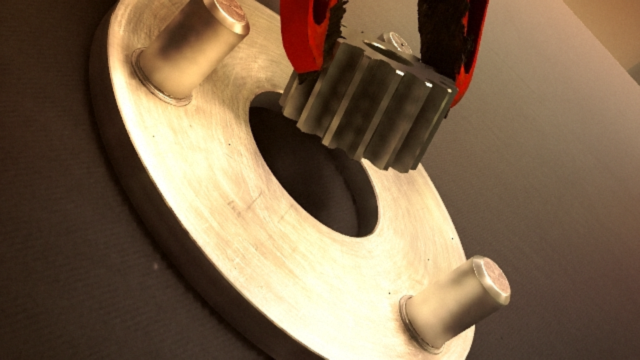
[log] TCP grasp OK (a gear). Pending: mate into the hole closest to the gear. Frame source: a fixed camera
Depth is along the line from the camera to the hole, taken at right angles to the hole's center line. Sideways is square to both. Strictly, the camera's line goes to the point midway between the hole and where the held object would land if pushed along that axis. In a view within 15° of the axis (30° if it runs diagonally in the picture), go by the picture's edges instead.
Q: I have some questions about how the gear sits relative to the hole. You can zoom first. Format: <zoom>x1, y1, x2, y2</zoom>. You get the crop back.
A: <zoom>230, 0, 570, 340</zoom>
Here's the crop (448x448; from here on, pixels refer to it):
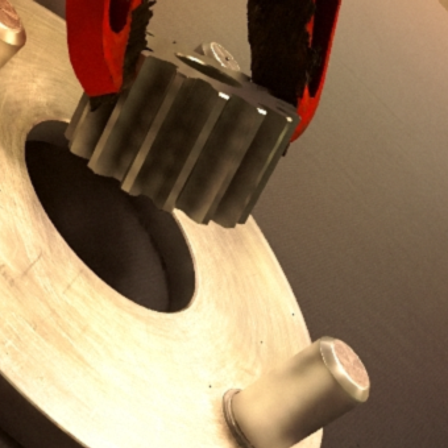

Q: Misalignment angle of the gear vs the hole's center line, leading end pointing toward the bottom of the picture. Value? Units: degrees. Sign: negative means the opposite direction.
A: 23

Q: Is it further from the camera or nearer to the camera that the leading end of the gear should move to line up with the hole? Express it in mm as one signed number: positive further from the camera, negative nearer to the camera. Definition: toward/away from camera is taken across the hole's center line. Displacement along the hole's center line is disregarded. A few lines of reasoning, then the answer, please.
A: Leading end at x=155, y=177, hole at x=115, y=211
Gap along the axis ≈ 11.6 mm
Pushed straight in, it lands at x=117, y=209
Its miss has a component of 2.6 px further from the camera
Scale that way ≈ 2.0 px/mm
Offset = 2.6 / 2.0 = 1.3 mm
So: -1.3

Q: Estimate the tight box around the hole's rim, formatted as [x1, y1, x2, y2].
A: [25, 118, 196, 312]

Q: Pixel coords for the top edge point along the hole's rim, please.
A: x=39, y=120

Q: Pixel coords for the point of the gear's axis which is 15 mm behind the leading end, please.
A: x=186, y=114

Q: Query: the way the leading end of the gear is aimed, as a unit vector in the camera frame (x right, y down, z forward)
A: [-0.42, 0.85, 0.32]

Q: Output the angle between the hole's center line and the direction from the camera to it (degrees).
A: 64°

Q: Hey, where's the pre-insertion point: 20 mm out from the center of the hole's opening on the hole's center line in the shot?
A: x=182, y=155

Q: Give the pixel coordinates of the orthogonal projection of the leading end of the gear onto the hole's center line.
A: x=153, y=180

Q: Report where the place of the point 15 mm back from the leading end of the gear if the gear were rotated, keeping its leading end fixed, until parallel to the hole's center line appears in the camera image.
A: x=206, y=134

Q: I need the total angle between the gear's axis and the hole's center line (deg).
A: 24°
